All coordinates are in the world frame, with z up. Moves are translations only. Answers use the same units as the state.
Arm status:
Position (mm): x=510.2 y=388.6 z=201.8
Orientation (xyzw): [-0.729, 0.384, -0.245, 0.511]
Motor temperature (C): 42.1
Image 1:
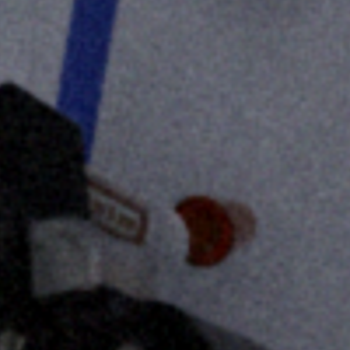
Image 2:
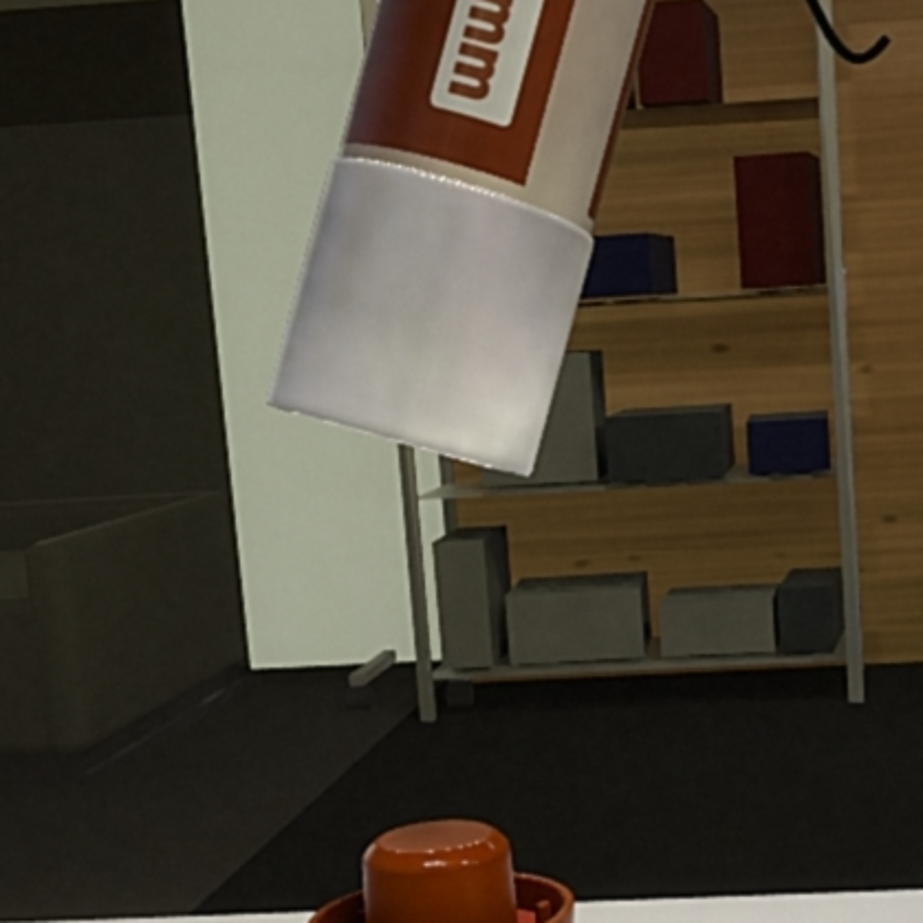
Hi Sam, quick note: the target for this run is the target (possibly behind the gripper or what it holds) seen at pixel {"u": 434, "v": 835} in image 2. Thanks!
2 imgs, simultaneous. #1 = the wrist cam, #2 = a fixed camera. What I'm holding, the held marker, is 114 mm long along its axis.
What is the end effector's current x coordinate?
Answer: 510.2 mm
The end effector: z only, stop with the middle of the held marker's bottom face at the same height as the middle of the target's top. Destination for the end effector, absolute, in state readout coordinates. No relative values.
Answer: x=510.2 y=388.6 z=173.6
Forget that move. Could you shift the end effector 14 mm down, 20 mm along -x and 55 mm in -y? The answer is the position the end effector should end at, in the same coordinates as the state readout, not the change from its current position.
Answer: x=490.2 y=333.6 z=187.8
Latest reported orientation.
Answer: [-0.729, 0.384, -0.245, 0.511]
